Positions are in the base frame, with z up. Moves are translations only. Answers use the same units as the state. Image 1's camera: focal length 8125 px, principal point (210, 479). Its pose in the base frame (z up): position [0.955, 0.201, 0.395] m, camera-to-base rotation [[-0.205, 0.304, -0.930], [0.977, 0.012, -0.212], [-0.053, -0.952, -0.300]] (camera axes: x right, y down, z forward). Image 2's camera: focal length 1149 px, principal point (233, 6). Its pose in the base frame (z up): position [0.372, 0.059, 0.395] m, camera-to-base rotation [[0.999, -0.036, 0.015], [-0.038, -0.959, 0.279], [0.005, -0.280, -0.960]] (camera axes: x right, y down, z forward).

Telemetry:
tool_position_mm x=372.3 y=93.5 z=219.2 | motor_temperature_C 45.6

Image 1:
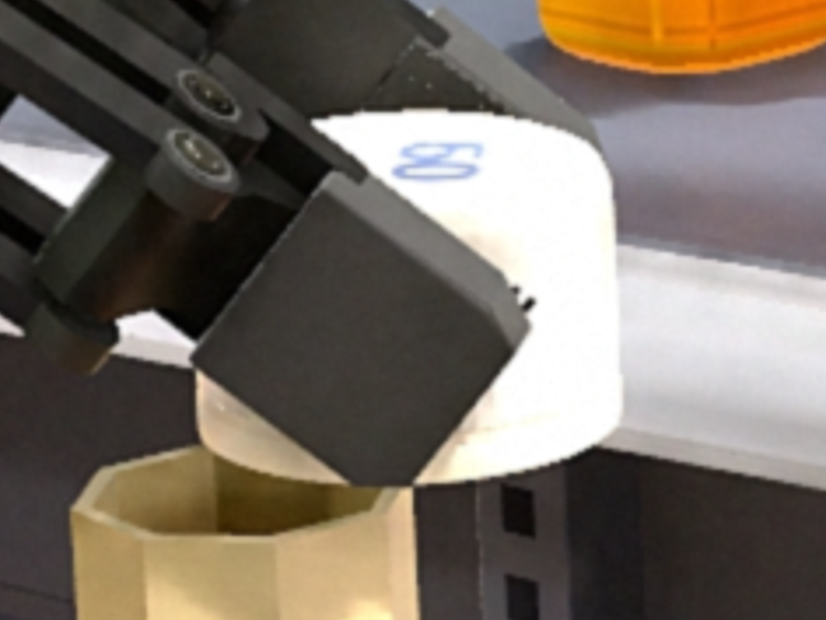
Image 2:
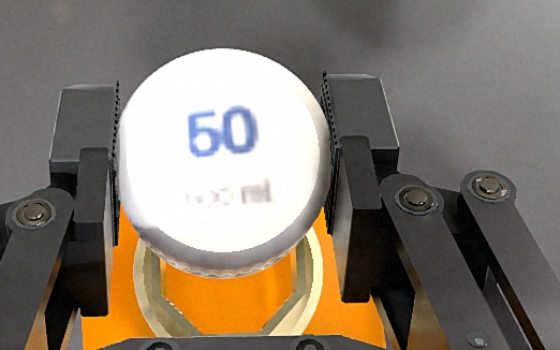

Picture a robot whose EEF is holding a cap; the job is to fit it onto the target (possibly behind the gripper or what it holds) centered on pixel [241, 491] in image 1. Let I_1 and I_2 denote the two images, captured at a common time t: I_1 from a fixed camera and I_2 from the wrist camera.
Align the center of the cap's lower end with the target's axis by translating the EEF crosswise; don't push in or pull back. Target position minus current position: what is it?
x=0.6 y=-13.3 z=0.0
